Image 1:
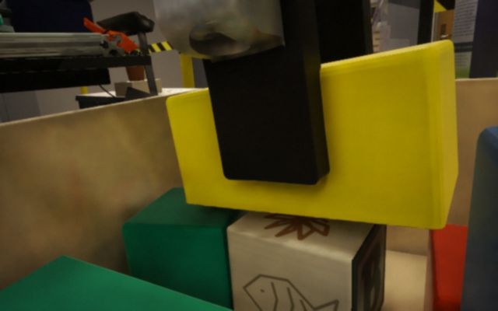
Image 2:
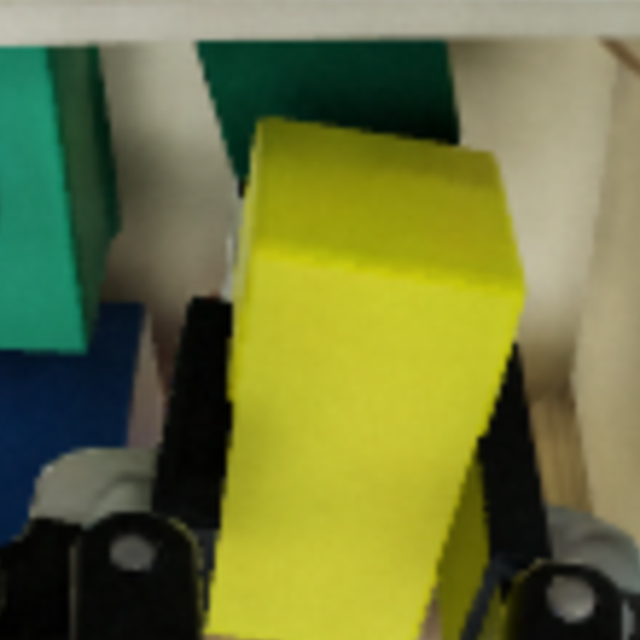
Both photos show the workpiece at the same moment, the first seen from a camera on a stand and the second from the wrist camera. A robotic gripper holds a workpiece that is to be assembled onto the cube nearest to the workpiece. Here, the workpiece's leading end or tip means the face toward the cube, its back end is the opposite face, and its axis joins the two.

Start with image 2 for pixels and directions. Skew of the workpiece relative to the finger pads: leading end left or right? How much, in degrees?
0°
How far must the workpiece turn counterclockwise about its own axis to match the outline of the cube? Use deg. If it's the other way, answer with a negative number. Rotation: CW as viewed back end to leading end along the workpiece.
1
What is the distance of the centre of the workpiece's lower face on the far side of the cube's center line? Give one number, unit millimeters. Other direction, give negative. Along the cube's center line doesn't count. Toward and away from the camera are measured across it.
0.3
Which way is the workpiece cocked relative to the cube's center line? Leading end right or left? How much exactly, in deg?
1° right
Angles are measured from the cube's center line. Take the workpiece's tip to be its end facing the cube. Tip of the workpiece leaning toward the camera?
No
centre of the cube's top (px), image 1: (310, 214)
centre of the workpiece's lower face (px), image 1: (311, 189)
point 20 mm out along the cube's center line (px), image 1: (308, 135)
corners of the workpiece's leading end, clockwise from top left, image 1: (184, 204), (247, 168), (459, 172), (444, 232)
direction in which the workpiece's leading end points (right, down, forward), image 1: [0.18, 0.96, 0.23]
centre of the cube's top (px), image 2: (337, 296)
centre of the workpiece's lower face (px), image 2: (339, 331)
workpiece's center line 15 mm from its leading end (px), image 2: (336, 405)
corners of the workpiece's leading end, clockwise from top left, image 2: (258, 113), (499, 151), (404, 506), (205, 479)
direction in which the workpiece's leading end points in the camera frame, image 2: [0.03, -0.54, 0.84]
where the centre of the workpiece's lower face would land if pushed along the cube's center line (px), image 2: (339, 297)
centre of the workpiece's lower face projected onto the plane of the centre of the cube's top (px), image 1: (311, 214)
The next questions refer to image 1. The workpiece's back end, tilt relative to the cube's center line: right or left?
left
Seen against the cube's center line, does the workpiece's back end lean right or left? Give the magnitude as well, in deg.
7° left
